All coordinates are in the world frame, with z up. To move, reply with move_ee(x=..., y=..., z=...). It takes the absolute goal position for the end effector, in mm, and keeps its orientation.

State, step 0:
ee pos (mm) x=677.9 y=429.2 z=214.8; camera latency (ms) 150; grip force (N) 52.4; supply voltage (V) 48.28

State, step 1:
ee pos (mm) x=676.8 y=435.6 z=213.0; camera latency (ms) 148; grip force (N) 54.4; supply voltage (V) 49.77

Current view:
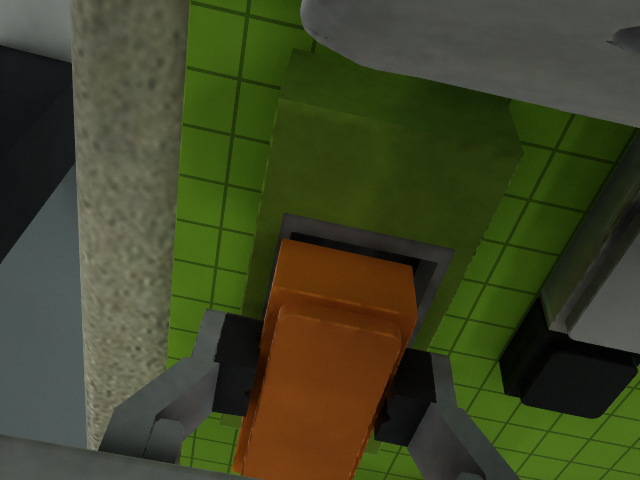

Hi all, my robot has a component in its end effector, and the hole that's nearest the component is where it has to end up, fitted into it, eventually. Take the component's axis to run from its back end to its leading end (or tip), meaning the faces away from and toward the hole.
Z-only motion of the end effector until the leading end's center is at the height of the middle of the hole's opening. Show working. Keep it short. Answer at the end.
Now at x=676.8 y=435.6 z=213.0
Move by x=0.0 y=0.0 z=-5.6
x: 676.8 + 0.0 = 676.8
y: 435.6 + 0.0 = 435.6
z: 213.0 - 5.6 = 207.4
=> move_ee(x=676.8, y=435.6, z=207.4)
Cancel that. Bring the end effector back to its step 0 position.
move_ee(x=677.9, y=429.2, z=214.8)
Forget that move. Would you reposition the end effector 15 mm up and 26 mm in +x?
move_ee(x=702.8, y=435.6, z=228.0)
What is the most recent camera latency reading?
148 ms
